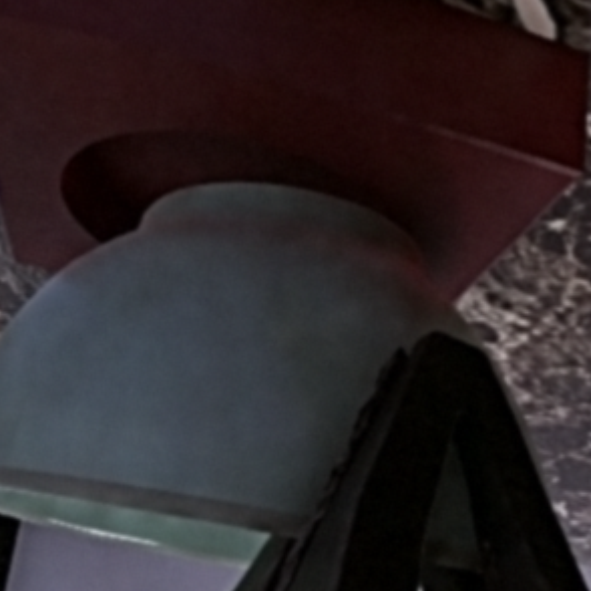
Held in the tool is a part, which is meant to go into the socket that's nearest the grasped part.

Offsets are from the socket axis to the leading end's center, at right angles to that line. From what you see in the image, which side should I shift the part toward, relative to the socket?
The left
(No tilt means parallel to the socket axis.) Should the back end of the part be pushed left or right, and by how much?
Left, 3°
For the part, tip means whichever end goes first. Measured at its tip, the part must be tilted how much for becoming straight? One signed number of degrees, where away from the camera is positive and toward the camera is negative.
+3°
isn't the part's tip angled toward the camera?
yes
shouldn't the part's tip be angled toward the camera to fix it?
no
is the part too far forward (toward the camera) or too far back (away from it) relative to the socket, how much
too far forward, 5.0 mm
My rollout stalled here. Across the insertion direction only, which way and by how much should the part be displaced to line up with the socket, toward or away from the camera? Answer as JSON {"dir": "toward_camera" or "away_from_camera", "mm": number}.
{"dir": "away_from_camera", "mm": 5.0}
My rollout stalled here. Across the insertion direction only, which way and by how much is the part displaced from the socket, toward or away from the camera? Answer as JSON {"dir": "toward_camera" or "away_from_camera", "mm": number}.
{"dir": "toward_camera", "mm": 5.0}
